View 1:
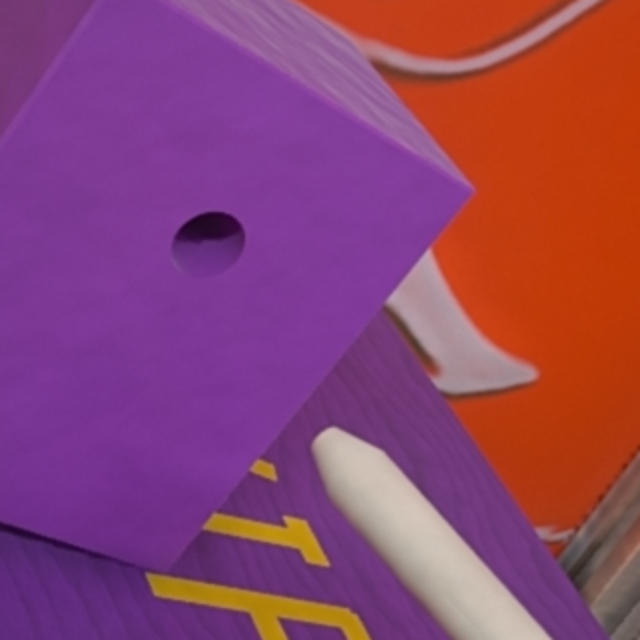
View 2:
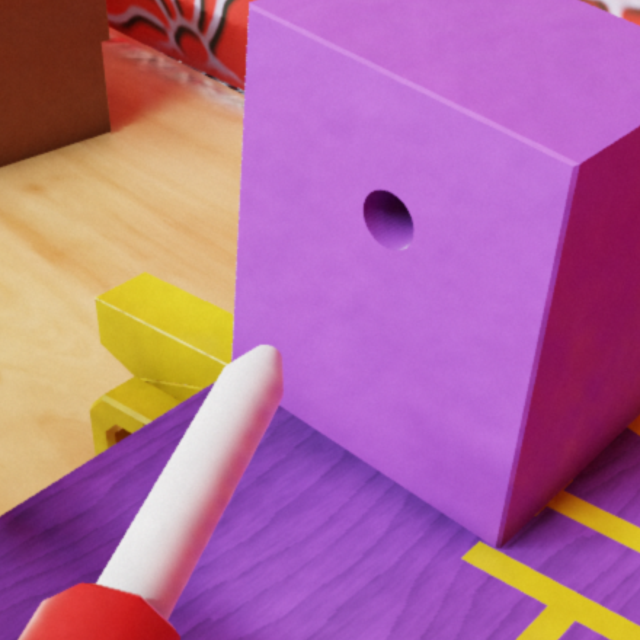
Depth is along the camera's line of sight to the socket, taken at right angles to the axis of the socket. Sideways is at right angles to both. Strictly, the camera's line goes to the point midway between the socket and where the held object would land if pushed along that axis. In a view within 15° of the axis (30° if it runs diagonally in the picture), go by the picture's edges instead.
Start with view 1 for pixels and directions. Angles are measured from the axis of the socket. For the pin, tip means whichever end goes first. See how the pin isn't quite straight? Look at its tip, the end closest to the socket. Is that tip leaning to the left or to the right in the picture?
Left
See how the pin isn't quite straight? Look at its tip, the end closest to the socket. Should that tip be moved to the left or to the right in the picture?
Right
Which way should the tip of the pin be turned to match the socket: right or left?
Right
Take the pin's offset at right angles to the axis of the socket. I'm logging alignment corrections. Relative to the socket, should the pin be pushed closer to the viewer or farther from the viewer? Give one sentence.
It should be pushed closer to the viewer.
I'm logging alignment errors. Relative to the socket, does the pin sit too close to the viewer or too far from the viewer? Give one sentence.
It sits too far from the viewer.
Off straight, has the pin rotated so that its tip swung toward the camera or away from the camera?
Toward the camera
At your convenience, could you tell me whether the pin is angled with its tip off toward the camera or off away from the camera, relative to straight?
Toward
